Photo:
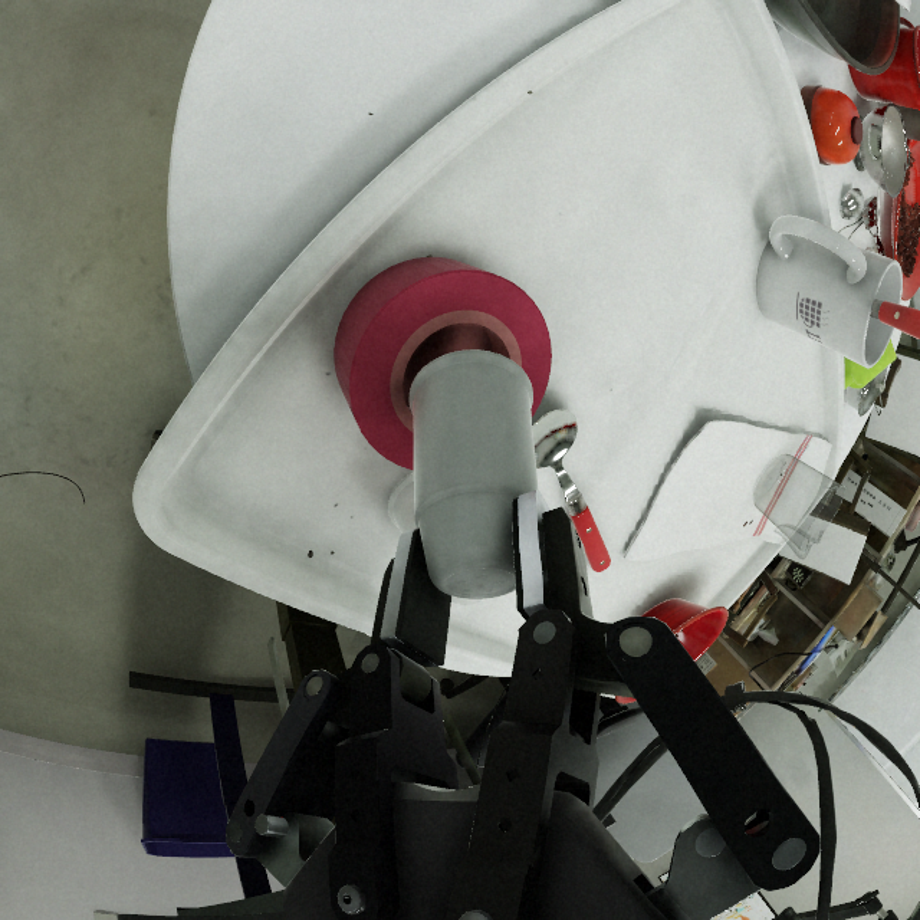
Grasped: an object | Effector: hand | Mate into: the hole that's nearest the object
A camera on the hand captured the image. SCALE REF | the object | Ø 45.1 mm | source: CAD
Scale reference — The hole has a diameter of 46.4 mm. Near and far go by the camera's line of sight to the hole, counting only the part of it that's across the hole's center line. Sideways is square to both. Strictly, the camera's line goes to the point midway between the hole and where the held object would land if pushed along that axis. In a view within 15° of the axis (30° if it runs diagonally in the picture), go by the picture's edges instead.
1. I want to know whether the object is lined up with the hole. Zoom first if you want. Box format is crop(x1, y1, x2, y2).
crop(340, 200, 830, 690)
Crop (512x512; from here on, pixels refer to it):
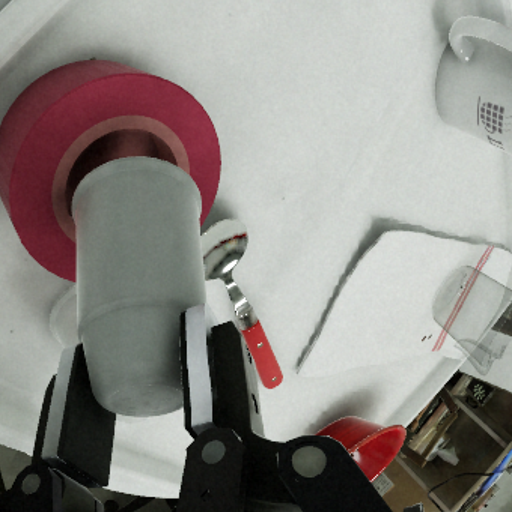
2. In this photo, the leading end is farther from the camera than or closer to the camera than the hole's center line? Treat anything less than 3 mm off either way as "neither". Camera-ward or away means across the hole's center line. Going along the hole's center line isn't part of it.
neither
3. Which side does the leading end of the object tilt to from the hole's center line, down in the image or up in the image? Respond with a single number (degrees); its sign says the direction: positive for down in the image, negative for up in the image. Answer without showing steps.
-28
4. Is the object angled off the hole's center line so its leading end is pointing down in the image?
No
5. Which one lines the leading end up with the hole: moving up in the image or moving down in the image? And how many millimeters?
Up, 2 mm
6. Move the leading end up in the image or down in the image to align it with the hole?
Up
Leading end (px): (136, 206)
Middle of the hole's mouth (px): (124, 187)
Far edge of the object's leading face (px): (172, 240)
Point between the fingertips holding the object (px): (144, 340)
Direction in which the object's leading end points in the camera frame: [-0.02, -0.78, 0.63]
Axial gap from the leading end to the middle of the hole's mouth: 16 mm
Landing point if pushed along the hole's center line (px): (119, 189)
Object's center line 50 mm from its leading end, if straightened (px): (212, 280)
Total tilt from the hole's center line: 28°
